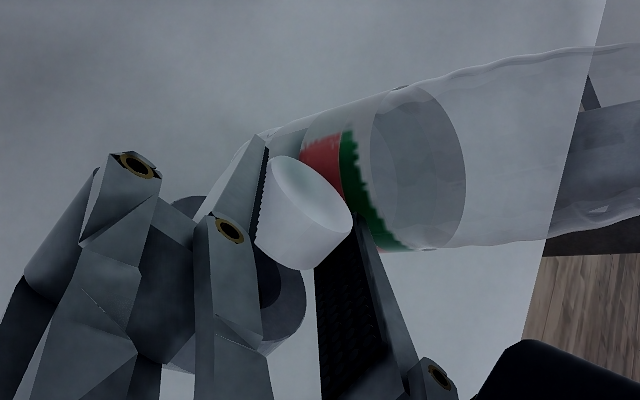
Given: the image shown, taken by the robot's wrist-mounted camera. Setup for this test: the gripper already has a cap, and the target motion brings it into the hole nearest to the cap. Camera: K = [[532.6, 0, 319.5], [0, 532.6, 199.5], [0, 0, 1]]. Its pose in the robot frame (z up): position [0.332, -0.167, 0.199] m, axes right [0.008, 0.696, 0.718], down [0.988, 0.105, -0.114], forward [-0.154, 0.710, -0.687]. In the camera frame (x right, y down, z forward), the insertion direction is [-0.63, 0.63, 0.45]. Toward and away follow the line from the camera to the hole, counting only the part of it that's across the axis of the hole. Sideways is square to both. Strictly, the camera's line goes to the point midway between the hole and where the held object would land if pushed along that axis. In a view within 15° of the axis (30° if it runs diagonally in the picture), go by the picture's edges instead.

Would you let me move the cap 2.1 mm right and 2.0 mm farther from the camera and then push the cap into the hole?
Not yet. That move goes the wrong way. Swing the cap's rear end 5 deg closer to the camera, pivoting on its leading end. Shift the cap 2.1 mm left and 2.0 mm farther from the camera. Then slide it straight in.
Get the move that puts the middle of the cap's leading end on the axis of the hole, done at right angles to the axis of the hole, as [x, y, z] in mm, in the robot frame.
[-2.4, 0.4, -1.6]
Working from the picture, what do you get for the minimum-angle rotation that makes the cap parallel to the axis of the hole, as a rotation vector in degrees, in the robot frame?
[3, 4, 2]
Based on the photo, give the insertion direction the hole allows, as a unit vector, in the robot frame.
[0.55, -0.06, -0.83]
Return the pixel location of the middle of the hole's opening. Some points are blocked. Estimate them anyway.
(238, 262)
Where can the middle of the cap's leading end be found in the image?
(276, 232)
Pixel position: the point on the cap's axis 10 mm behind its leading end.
(296, 211)
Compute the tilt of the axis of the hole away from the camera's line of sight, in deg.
53
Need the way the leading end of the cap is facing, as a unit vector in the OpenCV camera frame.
[-0.64, 0.67, 0.37]
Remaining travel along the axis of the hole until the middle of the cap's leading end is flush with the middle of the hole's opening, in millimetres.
20.9 mm
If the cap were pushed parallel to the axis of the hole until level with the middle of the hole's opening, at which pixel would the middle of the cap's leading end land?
(239, 269)
